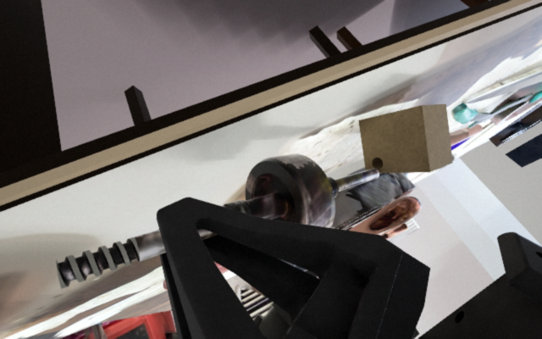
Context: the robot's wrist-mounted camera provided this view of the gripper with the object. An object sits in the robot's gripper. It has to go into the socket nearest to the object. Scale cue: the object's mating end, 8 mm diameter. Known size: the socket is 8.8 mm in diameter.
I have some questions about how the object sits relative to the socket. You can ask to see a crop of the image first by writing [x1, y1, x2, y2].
[310, 130, 410, 230]
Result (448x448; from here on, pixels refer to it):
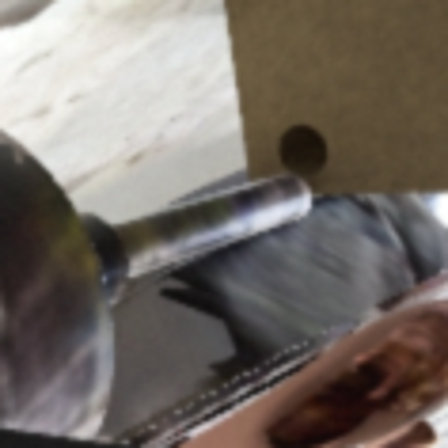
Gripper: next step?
Swing the object's rear end 5 degrees away from the camera, pivoting on its leading end. Shift the object 7 mm up in the image and 4 mm towards the camera. Then guide it straight in.
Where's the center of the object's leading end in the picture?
(291, 195)
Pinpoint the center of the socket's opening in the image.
(302, 150)
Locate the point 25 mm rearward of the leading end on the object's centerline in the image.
(211, 221)
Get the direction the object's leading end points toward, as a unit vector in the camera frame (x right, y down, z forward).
[0.76, -0.15, 0.63]
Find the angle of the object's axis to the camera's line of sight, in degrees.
29
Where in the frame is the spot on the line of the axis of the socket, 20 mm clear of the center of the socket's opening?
(230, 170)
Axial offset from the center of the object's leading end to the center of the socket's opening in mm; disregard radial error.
1 mm
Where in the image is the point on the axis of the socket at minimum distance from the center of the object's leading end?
(299, 151)
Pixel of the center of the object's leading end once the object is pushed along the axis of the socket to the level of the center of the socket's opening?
(293, 195)
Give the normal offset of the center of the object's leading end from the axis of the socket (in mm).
8
